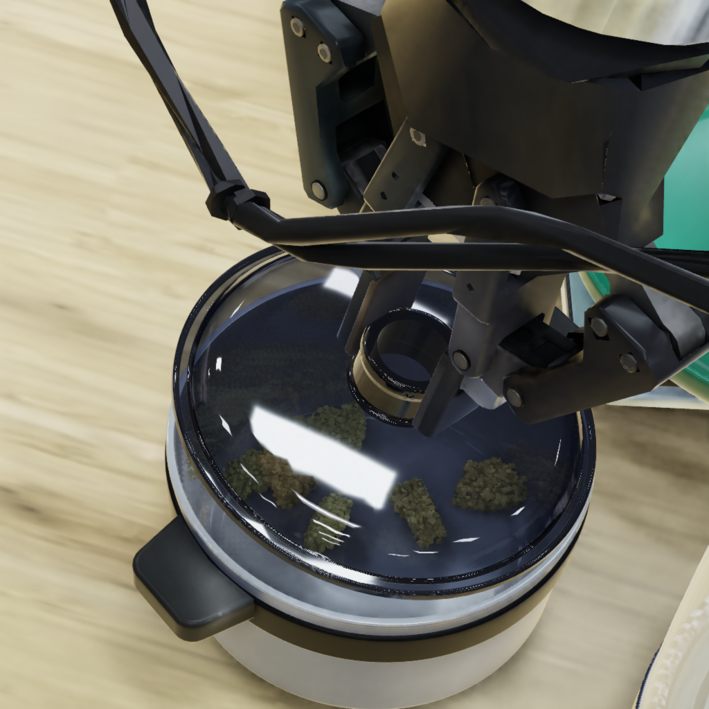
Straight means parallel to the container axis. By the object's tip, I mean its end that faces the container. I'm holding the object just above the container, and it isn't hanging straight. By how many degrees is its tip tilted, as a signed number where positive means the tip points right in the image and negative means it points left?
-10°
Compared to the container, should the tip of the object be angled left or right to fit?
Right.
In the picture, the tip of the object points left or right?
left
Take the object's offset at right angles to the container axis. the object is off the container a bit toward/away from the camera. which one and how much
away, 0.8 mm
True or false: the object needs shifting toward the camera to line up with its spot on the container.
True
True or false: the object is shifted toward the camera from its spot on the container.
False
